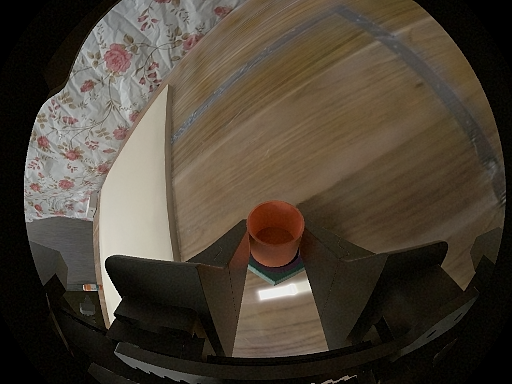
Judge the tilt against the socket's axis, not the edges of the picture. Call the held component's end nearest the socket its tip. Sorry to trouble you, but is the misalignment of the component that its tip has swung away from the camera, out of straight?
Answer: No
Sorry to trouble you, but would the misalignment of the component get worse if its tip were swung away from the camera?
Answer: No
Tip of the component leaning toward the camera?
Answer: Yes
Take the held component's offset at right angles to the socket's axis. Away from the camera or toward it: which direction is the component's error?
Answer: Toward the camera.
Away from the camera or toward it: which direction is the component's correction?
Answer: Away from the camera.
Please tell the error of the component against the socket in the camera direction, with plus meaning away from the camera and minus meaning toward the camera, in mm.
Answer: -4.3 mm
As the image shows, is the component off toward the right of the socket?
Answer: No
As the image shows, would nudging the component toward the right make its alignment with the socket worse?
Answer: No
